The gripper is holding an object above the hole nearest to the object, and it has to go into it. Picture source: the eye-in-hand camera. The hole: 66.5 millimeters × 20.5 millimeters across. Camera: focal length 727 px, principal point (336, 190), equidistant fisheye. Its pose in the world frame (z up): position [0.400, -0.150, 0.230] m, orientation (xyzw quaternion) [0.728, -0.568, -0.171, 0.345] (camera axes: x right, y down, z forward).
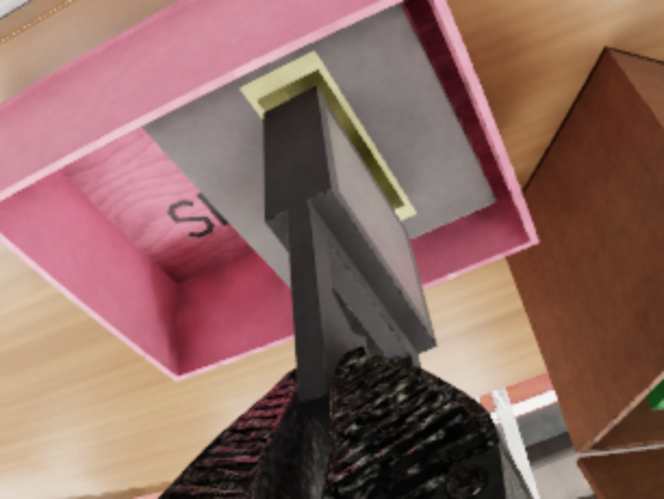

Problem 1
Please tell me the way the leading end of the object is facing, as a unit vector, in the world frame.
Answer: [-0.14, -0.10, -0.99]
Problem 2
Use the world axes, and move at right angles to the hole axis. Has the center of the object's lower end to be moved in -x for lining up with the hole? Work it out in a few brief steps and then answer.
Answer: Move right ≈ 0.3 mm, along [0.44, -0.90, 0.00]
Move away from the camera ≈ -3.3 mm, along [-0.90, -0.44, 0.00]
x: 0.3 × 0.44 + -3.3 × -0.9 = 3.1 mm
Answer: No
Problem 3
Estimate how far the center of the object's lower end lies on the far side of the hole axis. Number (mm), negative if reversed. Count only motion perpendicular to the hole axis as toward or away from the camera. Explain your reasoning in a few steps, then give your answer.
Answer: Leading end at (340, 176), hole at (337, 156)
Gap along the axis ≈ 5.6 mm
Pushed straight in, it lands at (337, 164)
Its miss has a component of 7.5 px away from the camera
Scale that way ≈ 2.31 px/mm
Offset = 7.5 / 2.31 = 3.2 mm
Answer: 3.2
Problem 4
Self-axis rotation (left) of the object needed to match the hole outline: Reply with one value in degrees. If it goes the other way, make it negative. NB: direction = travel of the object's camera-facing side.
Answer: -1
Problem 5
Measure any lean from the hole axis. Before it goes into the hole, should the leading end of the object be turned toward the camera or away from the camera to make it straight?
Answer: toward
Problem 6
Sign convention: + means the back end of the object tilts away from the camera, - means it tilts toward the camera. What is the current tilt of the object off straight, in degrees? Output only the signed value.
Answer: -9
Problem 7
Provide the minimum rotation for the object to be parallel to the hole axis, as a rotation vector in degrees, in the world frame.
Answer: [5, -8, 0]
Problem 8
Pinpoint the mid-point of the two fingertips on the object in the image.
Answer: (339, 377)
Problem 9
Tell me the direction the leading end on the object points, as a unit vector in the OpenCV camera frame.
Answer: [-0.09, -0.58, 0.81]
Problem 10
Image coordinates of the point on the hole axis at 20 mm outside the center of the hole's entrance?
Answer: (346, 201)
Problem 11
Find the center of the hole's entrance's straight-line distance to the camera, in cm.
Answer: 22.9 cm
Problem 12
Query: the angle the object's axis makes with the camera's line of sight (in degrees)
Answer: 35
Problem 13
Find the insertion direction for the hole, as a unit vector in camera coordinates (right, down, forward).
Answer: [-0.14, -0.70, 0.70]
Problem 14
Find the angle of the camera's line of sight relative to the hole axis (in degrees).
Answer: 43
